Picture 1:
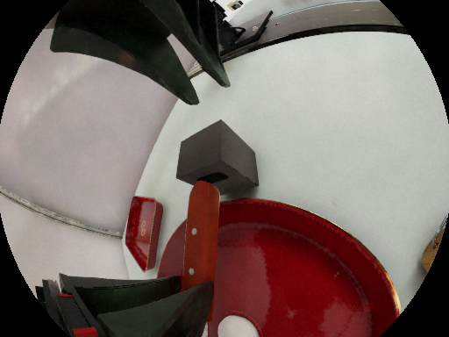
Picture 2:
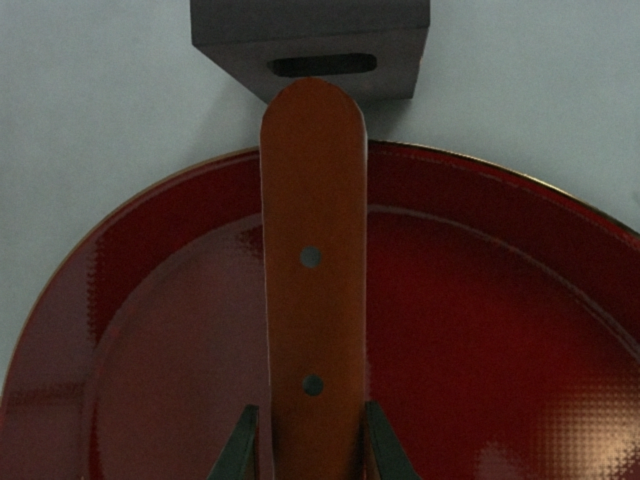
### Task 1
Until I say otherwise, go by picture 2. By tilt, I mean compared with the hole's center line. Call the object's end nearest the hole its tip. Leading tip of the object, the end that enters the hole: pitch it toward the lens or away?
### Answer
Toward the lens

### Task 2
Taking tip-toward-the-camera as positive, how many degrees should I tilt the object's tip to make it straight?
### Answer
5 degrees

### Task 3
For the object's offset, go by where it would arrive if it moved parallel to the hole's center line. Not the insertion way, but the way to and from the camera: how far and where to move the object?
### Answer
7.7 mm farther from the camera

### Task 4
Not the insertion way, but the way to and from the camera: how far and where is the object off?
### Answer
7.7 mm too close to the camera

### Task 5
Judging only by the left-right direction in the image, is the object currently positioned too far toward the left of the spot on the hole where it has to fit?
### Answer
Yes

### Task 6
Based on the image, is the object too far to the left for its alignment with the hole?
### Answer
Yes
